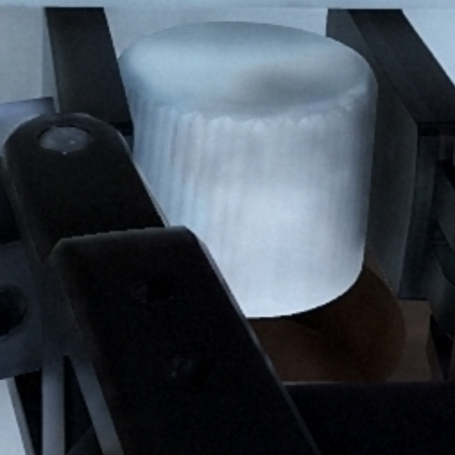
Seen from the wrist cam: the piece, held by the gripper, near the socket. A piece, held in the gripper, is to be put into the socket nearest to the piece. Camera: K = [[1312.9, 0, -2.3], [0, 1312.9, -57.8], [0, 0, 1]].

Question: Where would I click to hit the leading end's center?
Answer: (229, 247)
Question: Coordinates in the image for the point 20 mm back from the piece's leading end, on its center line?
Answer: (235, 90)
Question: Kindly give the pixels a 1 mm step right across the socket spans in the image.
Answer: 8.5
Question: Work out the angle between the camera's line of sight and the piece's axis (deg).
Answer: 62°
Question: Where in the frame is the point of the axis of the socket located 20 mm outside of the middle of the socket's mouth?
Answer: (287, 169)
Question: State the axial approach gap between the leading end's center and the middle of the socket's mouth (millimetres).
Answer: 8.4 mm
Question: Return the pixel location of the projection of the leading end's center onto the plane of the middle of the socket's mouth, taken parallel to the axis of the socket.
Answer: (223, 303)
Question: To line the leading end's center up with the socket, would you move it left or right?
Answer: Right
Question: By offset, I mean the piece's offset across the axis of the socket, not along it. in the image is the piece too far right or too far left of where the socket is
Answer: too far left
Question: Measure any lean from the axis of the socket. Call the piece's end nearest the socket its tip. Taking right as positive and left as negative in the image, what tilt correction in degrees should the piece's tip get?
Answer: -3°
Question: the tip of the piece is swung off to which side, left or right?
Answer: right
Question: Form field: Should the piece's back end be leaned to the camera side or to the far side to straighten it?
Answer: The back end should be leaned 8° to the camera side.
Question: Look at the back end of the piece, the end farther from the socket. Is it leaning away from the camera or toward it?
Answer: Away
